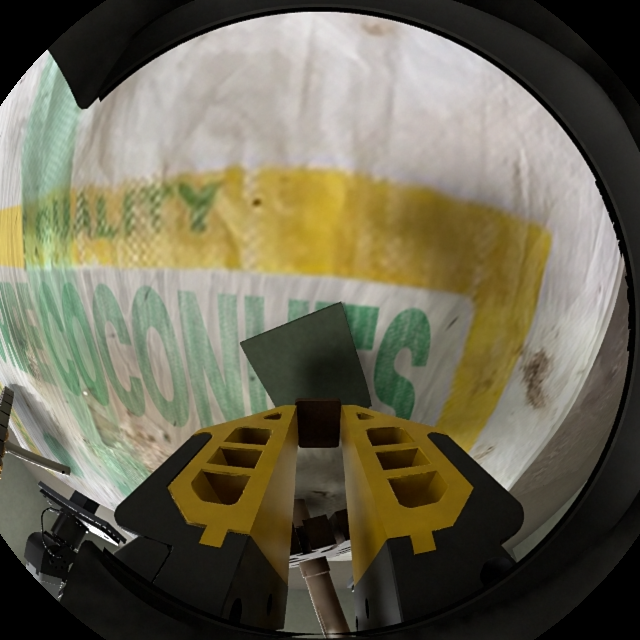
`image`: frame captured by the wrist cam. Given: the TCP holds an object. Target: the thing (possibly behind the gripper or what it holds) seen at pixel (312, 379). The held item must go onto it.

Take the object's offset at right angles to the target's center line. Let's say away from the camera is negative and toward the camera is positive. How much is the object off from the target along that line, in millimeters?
-1.9 mm
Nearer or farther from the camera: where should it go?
nearer
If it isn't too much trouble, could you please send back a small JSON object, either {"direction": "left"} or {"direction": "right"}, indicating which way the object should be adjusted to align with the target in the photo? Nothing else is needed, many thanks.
{"direction": "left"}
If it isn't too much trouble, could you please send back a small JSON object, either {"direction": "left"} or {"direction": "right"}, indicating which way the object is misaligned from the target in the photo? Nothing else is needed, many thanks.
{"direction": "right"}
